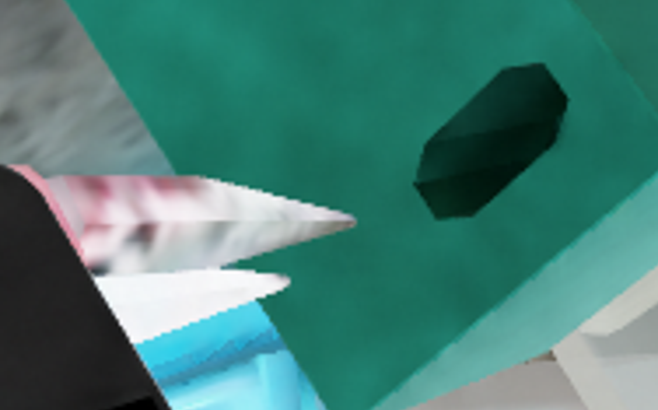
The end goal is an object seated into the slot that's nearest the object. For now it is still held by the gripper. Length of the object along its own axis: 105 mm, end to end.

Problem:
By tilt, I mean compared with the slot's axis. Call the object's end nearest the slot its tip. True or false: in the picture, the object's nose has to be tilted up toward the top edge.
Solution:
True
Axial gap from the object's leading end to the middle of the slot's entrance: 26.3 mm
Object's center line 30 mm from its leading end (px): (96, 268)
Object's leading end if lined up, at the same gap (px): (349, 170)
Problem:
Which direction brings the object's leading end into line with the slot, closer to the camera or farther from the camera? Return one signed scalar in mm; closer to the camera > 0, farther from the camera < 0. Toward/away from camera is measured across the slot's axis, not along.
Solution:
5.9
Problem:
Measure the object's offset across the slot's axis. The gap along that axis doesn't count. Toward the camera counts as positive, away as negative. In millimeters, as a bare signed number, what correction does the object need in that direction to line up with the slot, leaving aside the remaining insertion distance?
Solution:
5.9
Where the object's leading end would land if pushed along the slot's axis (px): (457, 215)
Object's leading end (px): (319, 251)
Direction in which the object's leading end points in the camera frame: [0.67, -0.05, 0.74]
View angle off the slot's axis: 31°
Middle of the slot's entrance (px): (488, 143)
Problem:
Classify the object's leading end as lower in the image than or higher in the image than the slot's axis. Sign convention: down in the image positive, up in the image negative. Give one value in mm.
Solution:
7.1
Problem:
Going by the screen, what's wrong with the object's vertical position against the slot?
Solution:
It's low
